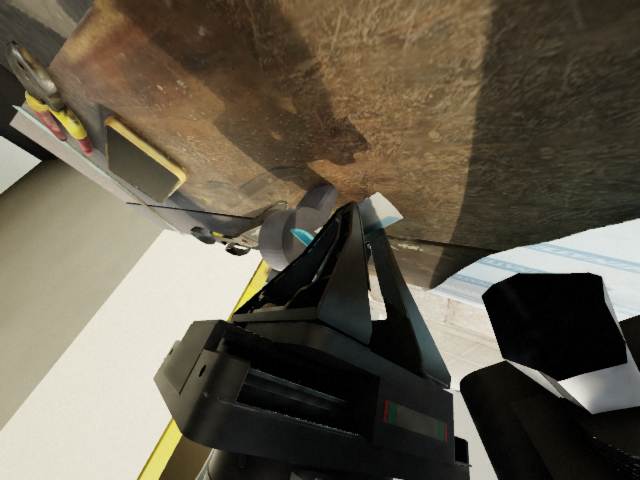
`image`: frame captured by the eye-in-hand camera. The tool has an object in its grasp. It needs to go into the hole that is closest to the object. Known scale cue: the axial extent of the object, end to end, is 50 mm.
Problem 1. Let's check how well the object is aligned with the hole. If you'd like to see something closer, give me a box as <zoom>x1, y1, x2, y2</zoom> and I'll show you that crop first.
<zoom>270, 180, 420, 330</zoom>
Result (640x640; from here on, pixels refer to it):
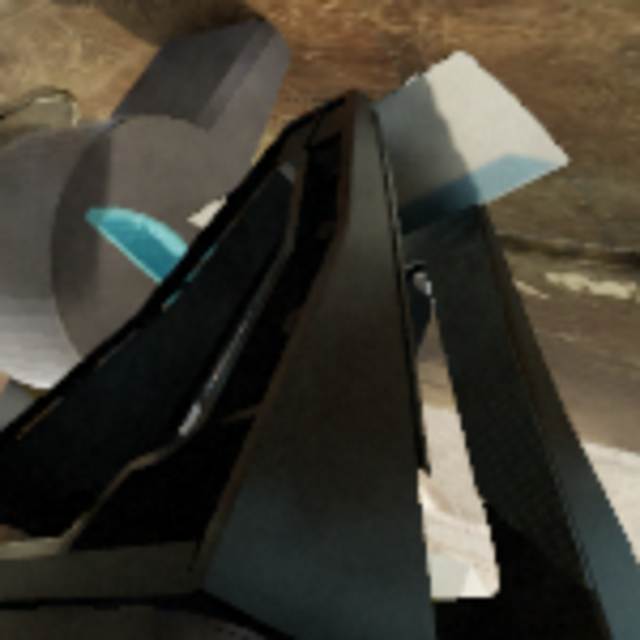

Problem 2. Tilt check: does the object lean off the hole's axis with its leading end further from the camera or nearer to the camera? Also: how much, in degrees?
0°

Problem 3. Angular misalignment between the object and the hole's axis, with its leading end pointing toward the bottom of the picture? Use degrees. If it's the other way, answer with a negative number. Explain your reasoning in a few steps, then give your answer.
Leading end at (242, 254)
50 mm back along its center line: (516, 103)
If it were straight, that would be at (544, 252)
The difference has a component of 150.6 px toward the top of the picture
At about 8.24 px/mm, that's 150.6 / 8.24 = 18.3 mm
Its back end leans asin(18.3 / 50) = 21° that way, so its leading end points toward the bottom of the picture
Answer: 21

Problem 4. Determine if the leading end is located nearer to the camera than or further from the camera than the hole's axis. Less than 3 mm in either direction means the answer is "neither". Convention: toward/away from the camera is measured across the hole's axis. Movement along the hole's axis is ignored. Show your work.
Leading end at (242, 254), hole at (167, 258)
Gap along the axis ≈ 7.8 mm
Pushed straight in, it lands at (207, 255)
Its miss has a component of 40.0 px further from the camera
Scale that way ≈ 4.59 px/mm
Offset = 40.0 / 4.59 = 8.7 mm
Answer: Further

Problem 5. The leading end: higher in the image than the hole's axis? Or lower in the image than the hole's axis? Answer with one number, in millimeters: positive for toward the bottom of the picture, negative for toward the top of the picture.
-0.5

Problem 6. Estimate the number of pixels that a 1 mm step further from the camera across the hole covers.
4.8

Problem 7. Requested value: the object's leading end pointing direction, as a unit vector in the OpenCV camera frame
[-0.65, 0.37, 0.66]

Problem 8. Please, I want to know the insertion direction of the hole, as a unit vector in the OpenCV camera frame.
[-0.70, 0.00, 0.71]

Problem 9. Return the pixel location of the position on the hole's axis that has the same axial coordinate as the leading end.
(202, 258)

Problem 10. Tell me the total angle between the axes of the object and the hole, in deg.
21
